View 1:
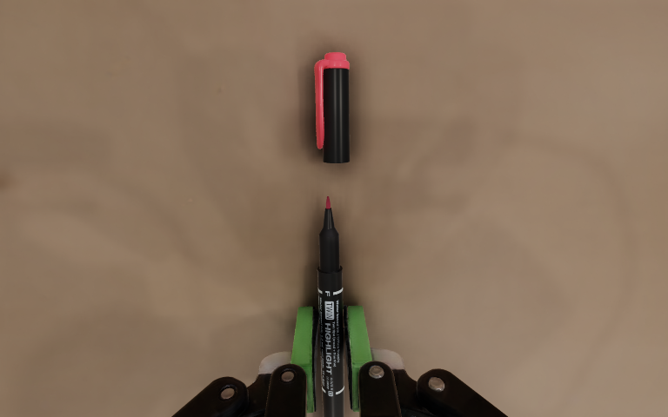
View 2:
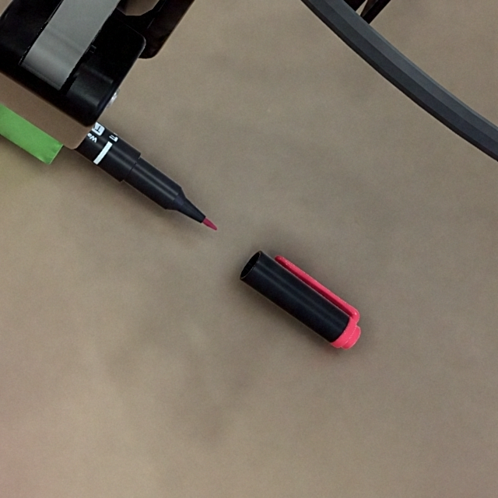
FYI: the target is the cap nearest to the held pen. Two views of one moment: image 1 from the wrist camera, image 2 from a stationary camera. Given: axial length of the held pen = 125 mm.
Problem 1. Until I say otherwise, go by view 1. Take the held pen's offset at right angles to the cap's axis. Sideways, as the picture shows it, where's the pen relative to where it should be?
Too far left

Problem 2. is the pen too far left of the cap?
yes
